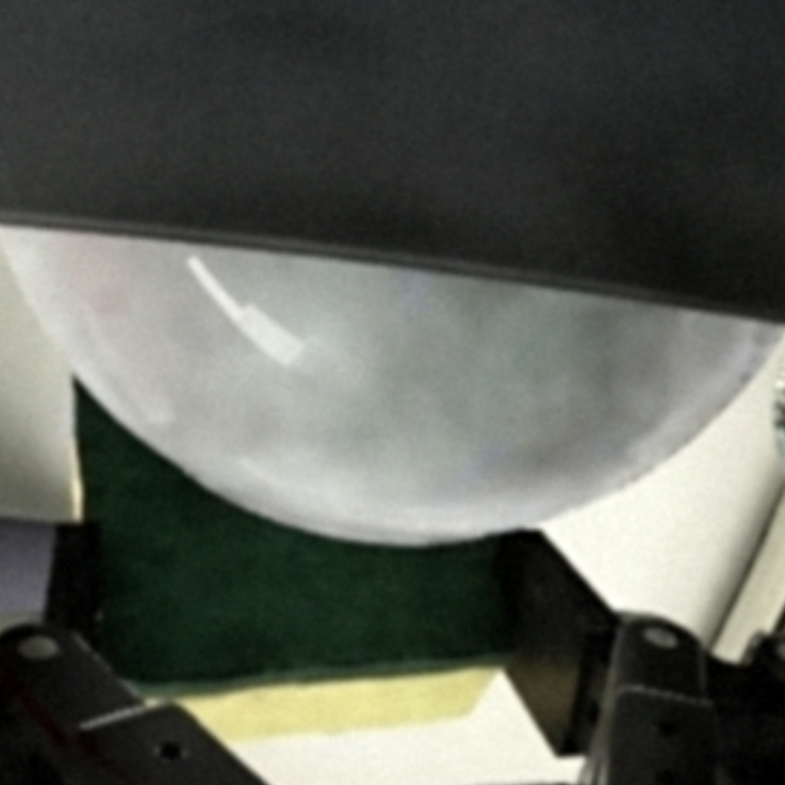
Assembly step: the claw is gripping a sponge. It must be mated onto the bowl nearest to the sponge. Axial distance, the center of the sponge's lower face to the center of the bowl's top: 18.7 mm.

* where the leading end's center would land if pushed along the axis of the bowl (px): [306, 373]
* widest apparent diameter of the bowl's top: 415 px
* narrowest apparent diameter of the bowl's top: 200 px
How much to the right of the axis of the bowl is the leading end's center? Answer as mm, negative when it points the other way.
-8
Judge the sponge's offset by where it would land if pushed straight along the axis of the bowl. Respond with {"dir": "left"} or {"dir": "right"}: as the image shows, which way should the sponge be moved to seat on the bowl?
{"dir": "right"}
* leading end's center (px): [288, 470]
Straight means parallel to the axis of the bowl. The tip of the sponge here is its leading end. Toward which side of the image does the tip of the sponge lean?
Right
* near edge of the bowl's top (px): [330, 537]
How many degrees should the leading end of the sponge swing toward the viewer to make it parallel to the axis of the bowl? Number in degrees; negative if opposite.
-16
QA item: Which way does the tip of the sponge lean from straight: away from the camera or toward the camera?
The tip leans 16° toward the camera.
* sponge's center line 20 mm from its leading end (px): [269, 541]
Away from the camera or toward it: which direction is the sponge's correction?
Toward the camera.
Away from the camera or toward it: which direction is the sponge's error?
Away from the camera.
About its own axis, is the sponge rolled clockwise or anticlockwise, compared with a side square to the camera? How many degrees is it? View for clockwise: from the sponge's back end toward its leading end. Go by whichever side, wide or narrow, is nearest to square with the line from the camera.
clockwise, 21°
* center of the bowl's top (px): [349, 419]
